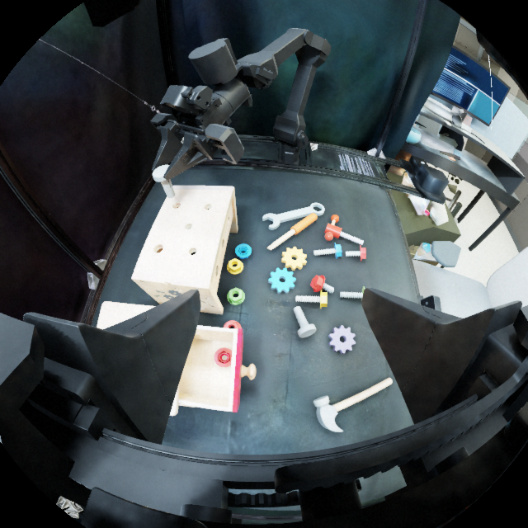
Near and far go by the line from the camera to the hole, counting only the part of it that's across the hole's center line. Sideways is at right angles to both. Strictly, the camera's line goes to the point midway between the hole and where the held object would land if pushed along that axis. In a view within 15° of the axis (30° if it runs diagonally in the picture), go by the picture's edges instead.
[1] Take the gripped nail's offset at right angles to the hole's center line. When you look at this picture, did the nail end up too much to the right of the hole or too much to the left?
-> left
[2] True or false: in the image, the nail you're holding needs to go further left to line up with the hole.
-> False
